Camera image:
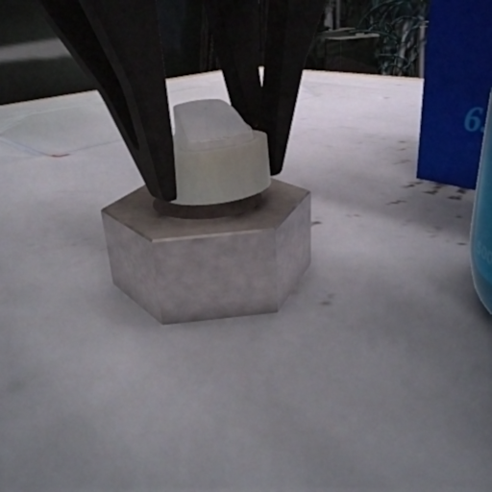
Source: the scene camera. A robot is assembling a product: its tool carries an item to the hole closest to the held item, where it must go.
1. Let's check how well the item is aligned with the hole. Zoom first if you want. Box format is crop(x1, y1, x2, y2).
crop(110, 70, 360, 320)
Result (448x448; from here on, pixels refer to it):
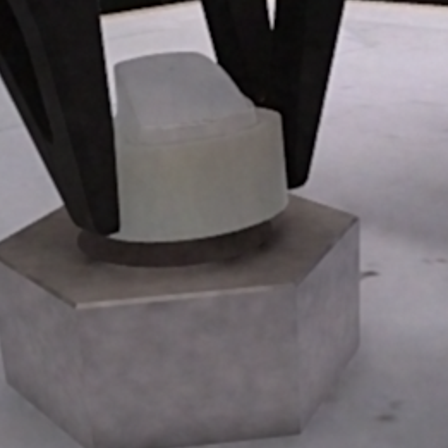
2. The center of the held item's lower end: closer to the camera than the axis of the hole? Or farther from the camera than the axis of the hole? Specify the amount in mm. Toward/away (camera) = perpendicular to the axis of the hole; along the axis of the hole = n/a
5 mm closer
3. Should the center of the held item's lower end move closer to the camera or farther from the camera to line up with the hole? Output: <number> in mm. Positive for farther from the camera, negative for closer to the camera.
5
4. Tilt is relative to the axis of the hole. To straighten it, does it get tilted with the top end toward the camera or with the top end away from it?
Top toward
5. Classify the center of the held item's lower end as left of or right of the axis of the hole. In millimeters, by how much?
3 mm right
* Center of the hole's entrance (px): [174, 231]
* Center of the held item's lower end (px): [192, 212]
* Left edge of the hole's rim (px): [76, 238]
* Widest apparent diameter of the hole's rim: 195 px
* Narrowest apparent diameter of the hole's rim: 65 px
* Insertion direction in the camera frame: [0.05, 0.91, 0.41]
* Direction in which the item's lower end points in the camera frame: [0.12, 0.92, 0.36]
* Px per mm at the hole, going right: 5.9
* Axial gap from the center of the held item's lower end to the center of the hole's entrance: 5 mm
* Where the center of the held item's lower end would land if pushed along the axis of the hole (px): [194, 240]
